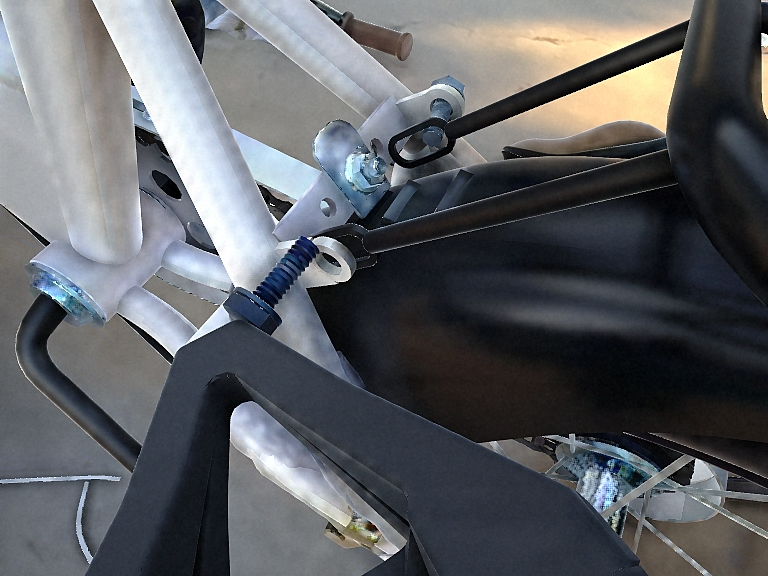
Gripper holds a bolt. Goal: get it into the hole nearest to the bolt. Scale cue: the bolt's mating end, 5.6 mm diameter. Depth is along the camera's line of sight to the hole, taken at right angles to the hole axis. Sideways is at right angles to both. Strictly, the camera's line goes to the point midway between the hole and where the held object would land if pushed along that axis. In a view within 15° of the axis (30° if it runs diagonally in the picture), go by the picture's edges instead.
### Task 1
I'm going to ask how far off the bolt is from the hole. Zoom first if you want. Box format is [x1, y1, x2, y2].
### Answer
[190, 150, 410, 370]
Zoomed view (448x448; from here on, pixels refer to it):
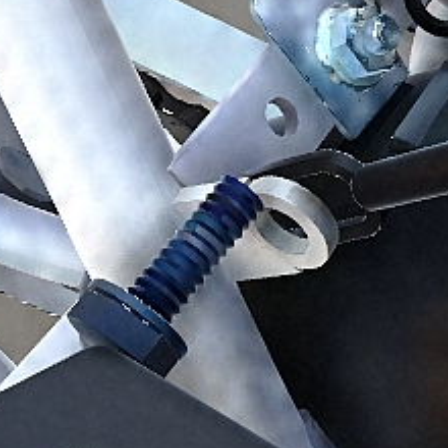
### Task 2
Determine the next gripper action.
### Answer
Tilt the bolt's rear end 14° to the near side, pivoting on its leading end. Move the bolt 5.9 mm right and 5.5 mm to the far side. Then guide it straight in.
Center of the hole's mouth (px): (281, 232)
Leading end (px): (242, 193)
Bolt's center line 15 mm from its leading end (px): (154, 300)
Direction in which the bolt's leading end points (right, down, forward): [0.55, -0.76, 0.35]
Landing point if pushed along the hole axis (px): (255, 177)
